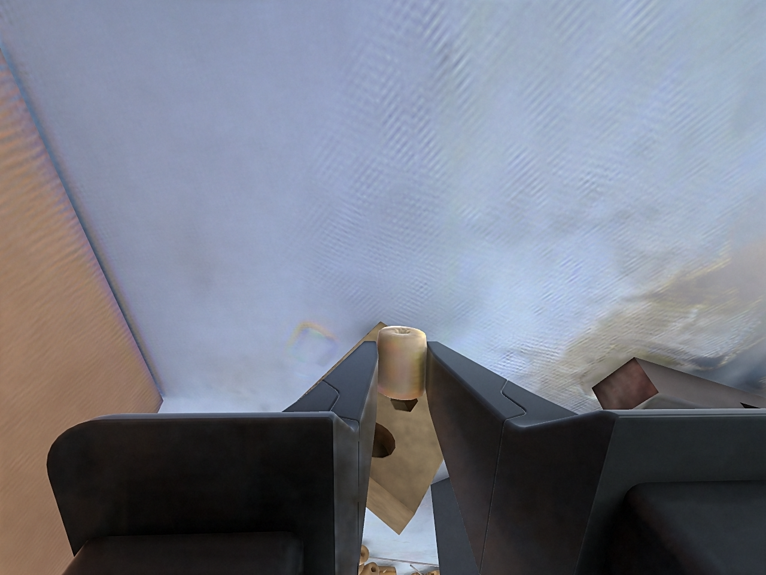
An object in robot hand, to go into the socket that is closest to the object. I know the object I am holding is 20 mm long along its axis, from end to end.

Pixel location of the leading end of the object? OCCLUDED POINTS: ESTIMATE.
[399, 389]

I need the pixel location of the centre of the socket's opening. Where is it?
[373, 438]

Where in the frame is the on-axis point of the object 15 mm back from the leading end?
[401, 345]

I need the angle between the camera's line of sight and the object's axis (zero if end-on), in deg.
59 degrees

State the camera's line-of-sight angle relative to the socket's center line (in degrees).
28 degrees

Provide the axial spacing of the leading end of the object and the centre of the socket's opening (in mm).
33 mm

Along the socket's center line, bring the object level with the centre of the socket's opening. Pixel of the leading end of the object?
[379, 438]

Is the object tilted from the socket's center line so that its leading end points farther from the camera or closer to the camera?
closer

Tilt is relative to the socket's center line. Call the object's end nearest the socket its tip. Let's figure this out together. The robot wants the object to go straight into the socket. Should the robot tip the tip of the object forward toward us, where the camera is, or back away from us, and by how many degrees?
Back away from us, 22 degrees.

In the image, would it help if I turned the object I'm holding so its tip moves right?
No

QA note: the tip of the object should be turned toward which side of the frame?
Left

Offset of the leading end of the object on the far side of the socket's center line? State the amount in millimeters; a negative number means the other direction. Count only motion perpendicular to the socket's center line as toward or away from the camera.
+1

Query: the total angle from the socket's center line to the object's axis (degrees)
27 degrees
